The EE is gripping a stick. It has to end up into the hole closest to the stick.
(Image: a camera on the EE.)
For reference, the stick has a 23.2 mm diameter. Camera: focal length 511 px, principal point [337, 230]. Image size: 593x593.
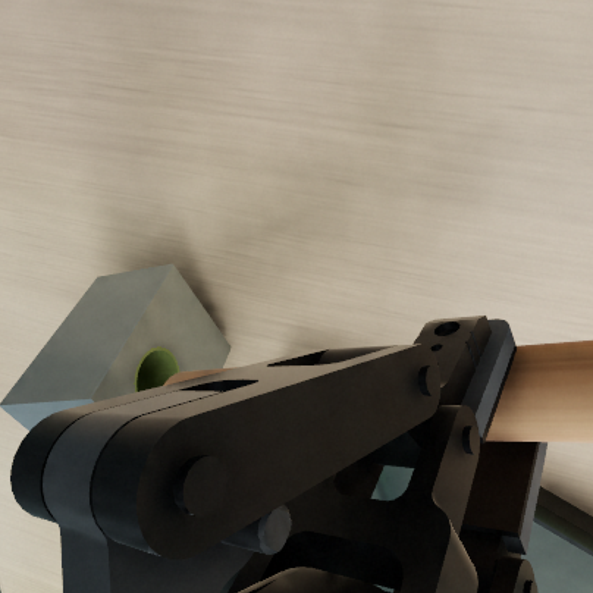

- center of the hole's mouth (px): [158, 381]
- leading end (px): [181, 402]
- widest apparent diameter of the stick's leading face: 64 px
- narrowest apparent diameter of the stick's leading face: 47 px
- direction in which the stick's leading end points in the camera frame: [-0.83, 0.20, 0.52]
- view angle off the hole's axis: 50°
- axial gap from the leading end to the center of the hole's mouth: 16.5 mm
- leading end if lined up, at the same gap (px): [191, 378]
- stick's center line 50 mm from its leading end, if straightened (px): [296, 395]
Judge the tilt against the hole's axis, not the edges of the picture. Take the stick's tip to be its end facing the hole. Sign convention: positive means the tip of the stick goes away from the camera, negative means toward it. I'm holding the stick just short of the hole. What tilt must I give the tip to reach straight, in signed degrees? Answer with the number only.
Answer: -12
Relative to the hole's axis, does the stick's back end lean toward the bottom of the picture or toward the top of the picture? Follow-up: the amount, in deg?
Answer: down, 1°
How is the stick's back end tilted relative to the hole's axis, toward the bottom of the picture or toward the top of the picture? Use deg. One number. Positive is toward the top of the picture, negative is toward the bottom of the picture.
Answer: -1
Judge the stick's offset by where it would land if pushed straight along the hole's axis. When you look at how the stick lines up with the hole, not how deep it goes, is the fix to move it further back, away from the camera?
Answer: Yes
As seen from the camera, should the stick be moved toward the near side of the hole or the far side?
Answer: far
